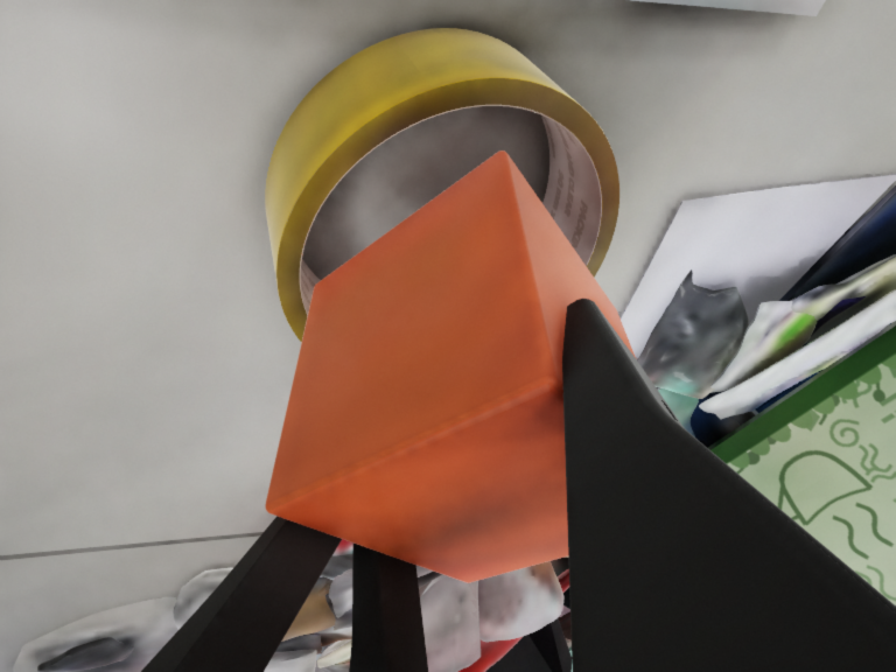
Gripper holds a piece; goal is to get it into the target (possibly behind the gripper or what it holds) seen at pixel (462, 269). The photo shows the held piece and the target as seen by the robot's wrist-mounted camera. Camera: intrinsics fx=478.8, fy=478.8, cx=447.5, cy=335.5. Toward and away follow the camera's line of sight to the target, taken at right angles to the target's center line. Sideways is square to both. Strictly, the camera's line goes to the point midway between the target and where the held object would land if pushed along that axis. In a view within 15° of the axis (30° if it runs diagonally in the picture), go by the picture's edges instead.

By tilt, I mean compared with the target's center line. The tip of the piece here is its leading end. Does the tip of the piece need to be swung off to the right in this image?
No.
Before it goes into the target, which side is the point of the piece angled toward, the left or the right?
It's angled toward the right.
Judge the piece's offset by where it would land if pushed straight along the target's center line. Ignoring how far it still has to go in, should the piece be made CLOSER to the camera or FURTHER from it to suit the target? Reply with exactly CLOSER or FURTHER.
FURTHER
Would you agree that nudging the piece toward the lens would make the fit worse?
Yes
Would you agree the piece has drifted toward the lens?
Yes
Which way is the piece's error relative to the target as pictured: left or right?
Left
